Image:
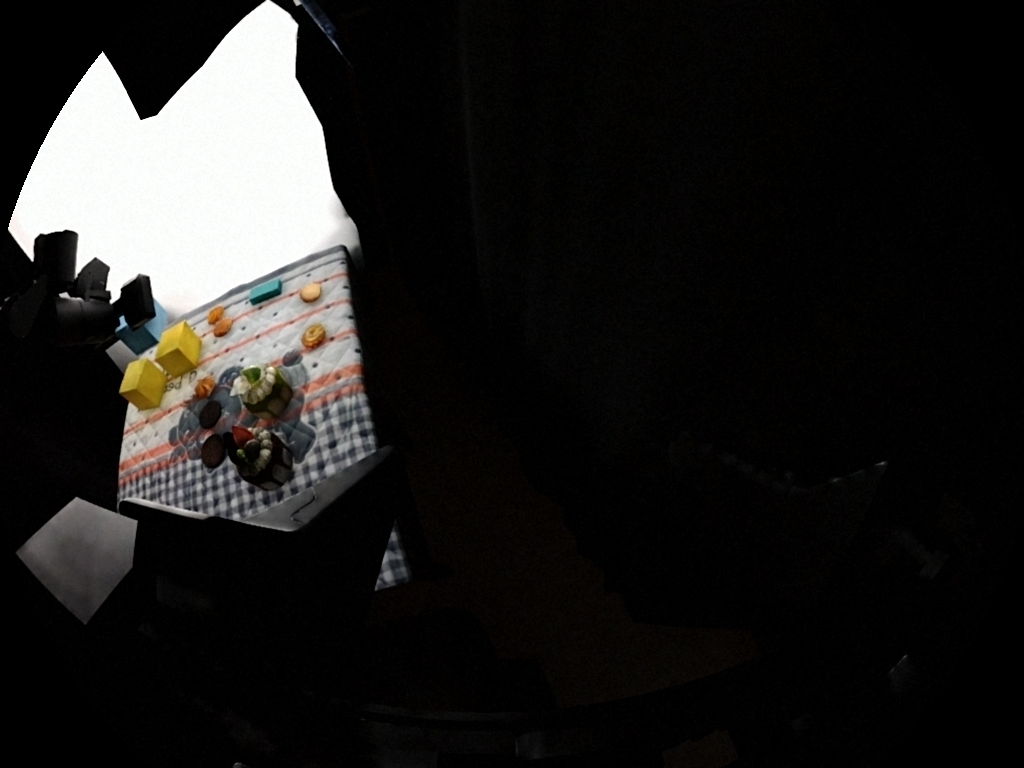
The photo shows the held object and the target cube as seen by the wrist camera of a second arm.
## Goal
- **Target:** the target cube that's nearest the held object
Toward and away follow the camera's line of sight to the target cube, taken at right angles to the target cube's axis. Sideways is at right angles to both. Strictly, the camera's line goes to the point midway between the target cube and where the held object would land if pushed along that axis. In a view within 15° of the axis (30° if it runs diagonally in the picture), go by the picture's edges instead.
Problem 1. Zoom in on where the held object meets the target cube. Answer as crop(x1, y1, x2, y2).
crop(120, 270, 230, 380)
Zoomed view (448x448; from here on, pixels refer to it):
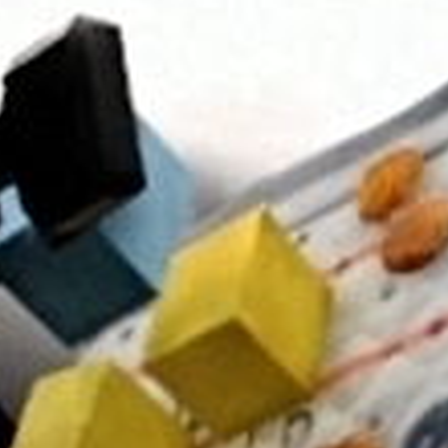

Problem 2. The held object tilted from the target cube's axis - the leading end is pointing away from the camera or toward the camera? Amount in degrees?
Away, 0.9°

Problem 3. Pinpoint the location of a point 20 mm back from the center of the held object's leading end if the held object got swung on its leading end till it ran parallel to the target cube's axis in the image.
(102, 232)

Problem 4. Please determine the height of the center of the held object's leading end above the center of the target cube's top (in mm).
34.0 mm

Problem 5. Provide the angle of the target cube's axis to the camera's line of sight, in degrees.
62.5°

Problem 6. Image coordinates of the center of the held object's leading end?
(131, 263)

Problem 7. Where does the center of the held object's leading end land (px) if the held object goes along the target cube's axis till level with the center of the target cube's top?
(180, 314)

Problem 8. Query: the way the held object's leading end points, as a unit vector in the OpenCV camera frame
[-0.03, 0.49, 0.87]

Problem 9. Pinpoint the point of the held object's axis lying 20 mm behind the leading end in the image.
(101, 233)

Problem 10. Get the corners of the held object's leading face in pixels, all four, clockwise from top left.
(101, 234), (197, 177), (165, 295), (68, 352)
